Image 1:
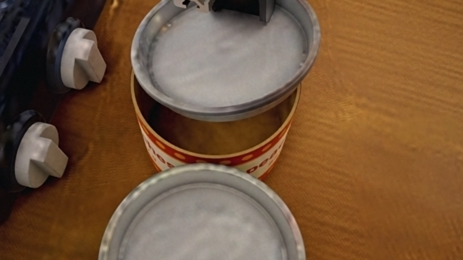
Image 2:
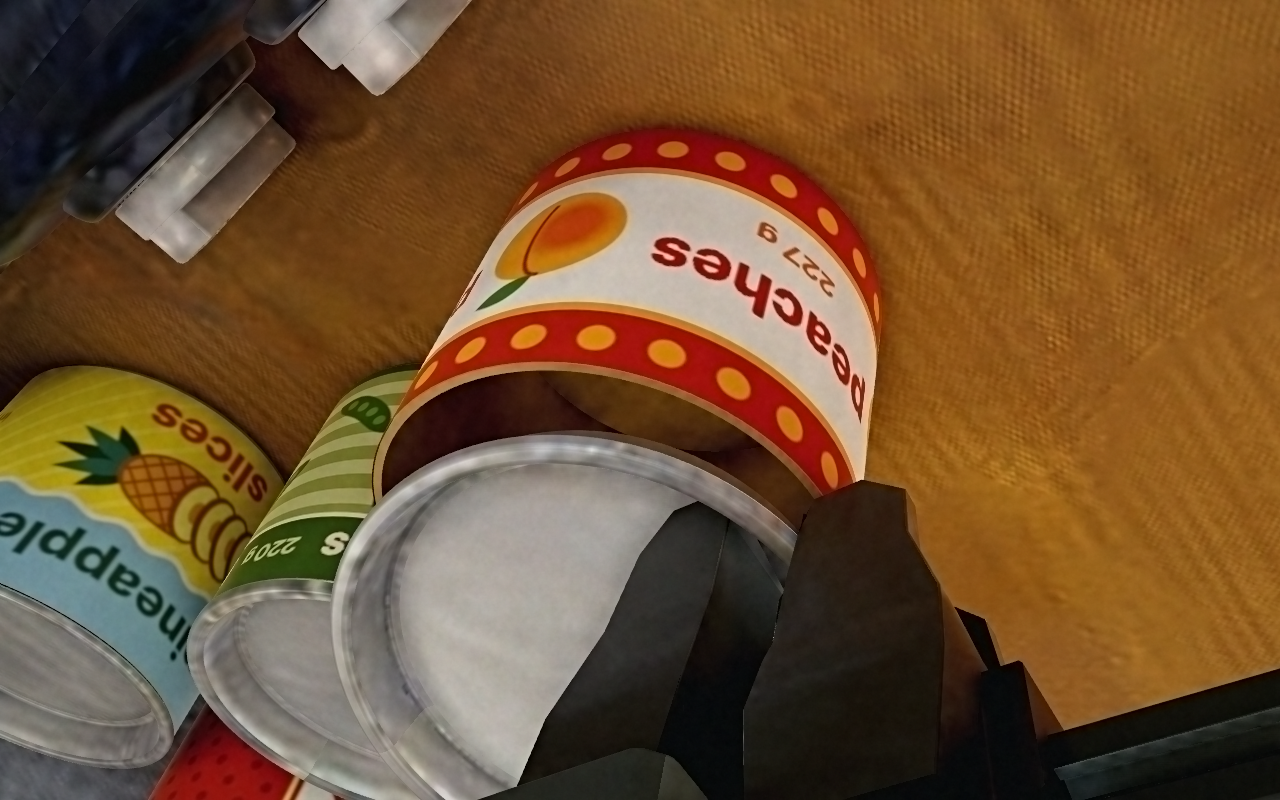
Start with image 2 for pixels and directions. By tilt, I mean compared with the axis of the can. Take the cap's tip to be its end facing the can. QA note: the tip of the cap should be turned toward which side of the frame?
Left

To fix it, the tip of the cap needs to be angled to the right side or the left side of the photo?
It needs to be angled to the left side.

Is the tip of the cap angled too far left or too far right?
Too far right

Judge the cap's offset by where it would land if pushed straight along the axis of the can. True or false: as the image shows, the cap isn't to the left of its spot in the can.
True

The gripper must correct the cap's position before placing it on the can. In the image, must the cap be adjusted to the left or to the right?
To the left

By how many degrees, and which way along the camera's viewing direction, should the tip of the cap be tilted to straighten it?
16° toward the camera

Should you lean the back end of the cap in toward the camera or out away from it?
away

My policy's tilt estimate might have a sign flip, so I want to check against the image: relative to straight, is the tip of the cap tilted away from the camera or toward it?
The tip is tilted away from the camera.
